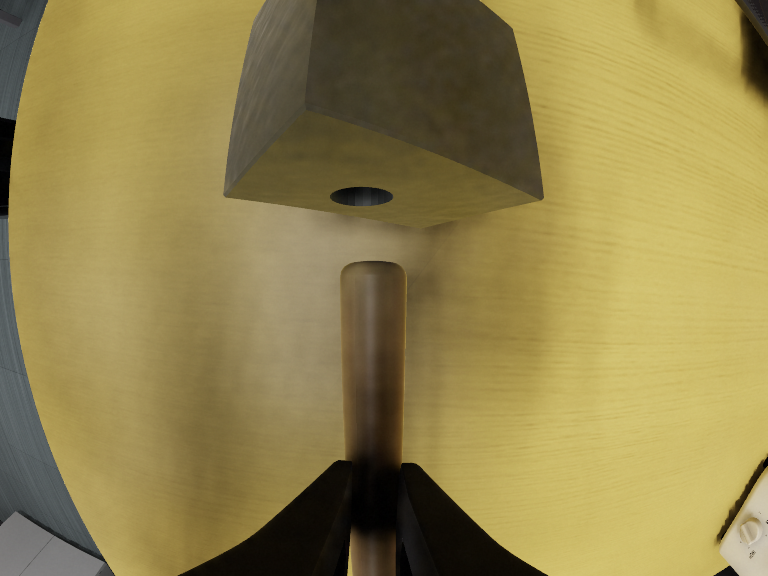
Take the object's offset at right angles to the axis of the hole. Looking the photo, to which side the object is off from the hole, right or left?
Right
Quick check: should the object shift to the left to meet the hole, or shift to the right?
It should shift to the left.
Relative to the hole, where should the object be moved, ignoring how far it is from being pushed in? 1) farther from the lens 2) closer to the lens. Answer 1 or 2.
1
